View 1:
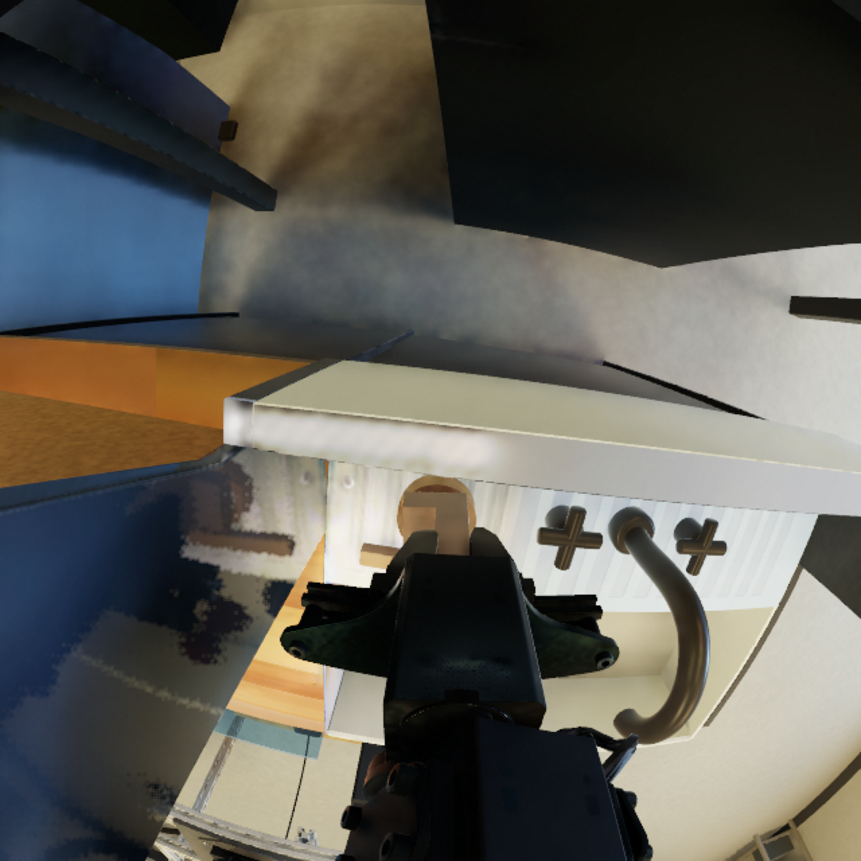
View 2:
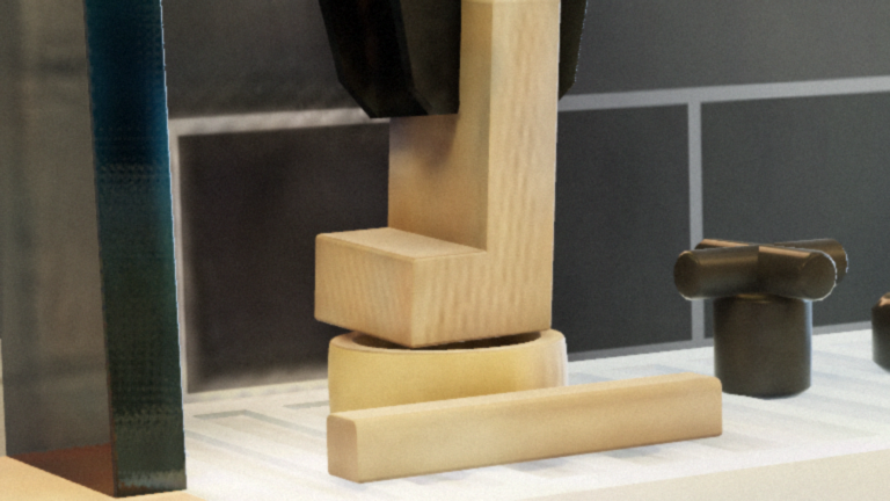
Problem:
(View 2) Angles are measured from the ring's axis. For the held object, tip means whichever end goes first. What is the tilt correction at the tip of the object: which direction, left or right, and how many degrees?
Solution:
Right, 2.7°

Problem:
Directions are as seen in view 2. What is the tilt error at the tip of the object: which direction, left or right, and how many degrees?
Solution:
Left, 2.7°

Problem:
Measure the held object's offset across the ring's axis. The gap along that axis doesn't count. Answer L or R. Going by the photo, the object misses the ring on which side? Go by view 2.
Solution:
L

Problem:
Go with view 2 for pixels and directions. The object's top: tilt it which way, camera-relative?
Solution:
Away from the camera.

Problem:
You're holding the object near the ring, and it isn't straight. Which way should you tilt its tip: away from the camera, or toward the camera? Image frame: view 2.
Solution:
toward

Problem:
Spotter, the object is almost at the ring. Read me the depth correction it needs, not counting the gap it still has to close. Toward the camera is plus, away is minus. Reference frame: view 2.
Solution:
+2.5 mm
